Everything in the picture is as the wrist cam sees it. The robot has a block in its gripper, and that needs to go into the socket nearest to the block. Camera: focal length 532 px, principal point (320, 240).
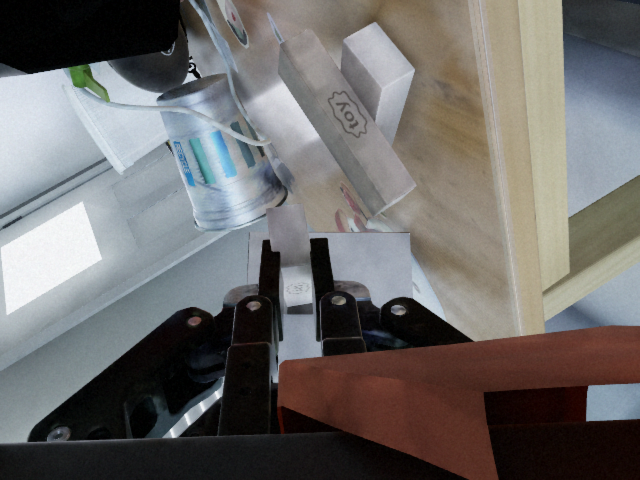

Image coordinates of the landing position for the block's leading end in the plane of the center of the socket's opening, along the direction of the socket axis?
(297, 284)
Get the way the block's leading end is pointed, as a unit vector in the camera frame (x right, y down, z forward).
[0.00, 0.31, 0.95]
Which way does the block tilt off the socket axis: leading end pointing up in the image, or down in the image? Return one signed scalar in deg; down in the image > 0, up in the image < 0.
0
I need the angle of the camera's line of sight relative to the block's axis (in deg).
14 degrees
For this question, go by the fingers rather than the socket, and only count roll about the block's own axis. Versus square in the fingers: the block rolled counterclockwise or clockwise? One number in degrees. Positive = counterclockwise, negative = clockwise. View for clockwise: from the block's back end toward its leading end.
6
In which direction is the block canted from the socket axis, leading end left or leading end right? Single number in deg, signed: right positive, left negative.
0
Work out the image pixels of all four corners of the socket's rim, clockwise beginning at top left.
(284, 266), (313, 266), (313, 314), (283, 314)
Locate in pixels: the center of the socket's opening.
(298, 290)
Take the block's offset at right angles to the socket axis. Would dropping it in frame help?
Yes
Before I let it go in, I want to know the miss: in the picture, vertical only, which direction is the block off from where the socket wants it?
Up
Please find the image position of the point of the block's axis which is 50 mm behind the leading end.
(292, 253)
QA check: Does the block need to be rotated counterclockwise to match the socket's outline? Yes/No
No
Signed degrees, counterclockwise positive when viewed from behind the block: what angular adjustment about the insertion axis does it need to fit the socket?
-10
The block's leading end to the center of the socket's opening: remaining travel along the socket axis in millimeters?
Unclear when looking along the axis: about 0 to 17 mm. A look from the side would settle it.
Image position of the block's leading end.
(297, 281)
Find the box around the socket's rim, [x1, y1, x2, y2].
[283, 266, 313, 314]
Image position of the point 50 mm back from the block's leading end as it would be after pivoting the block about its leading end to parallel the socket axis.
(293, 254)
